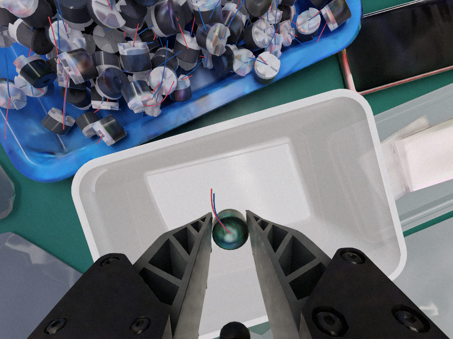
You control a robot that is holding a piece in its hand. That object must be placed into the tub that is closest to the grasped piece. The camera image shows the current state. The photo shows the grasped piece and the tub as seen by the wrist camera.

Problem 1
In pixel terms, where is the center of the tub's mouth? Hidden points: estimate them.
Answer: x=243, y=219
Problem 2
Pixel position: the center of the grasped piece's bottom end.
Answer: x=229, y=224
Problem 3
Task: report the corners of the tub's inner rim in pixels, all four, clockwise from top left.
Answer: x=88, y=175, x=346, y=100, x=387, y=261, x=142, y=337
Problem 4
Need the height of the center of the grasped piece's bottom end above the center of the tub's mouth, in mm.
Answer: 10 mm
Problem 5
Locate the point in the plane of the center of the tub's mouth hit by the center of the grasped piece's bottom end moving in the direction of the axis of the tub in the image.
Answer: x=228, y=219
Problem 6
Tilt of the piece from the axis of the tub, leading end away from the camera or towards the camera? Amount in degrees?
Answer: towards, 9 degrees
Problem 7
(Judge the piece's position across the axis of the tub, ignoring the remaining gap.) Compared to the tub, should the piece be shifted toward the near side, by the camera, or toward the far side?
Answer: Toward the far side, 3 mm.
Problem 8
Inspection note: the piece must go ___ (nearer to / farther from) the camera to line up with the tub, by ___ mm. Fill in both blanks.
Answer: Farther from, 3 mm
